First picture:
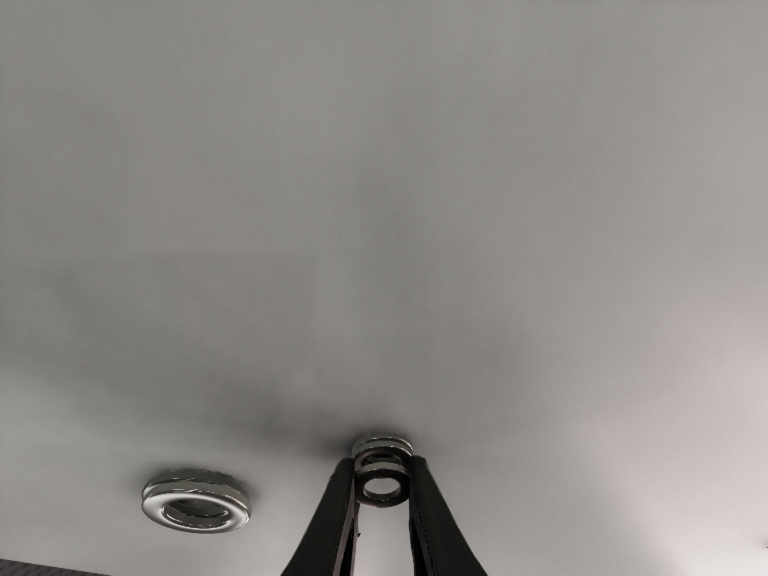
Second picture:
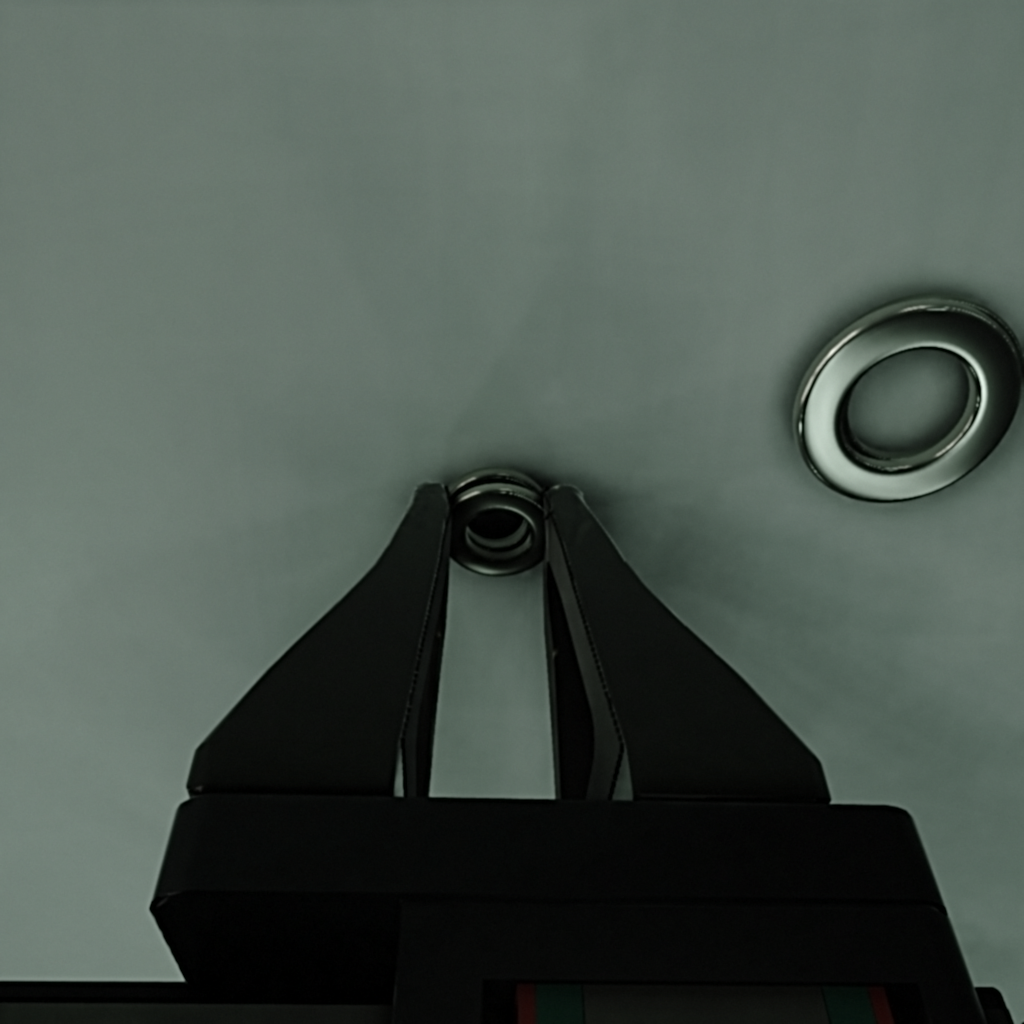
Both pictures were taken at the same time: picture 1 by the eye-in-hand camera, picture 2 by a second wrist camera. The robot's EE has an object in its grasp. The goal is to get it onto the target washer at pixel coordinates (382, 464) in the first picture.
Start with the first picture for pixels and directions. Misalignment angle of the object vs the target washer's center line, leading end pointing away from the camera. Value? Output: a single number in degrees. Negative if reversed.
7
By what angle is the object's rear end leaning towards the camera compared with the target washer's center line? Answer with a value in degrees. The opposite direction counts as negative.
7
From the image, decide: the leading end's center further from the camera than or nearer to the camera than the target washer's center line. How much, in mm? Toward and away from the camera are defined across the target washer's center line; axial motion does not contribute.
2 mm further
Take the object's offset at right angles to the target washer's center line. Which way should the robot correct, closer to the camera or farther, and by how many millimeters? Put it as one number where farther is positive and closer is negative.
-2 mm
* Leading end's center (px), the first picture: (381,482)
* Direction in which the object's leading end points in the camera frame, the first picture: [-0.03, -0.42, 0.90]
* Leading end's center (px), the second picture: (498,528)
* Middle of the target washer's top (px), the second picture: (496,522)
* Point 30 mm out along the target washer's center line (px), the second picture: (496,636)
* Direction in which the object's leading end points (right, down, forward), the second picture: [-0.01, -0.64, 0.77]
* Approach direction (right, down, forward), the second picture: [-0.02, -0.55, 0.84]
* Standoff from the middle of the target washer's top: 4 mm
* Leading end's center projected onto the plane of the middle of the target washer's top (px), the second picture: (498,513)
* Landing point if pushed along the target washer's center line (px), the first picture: (381,467)
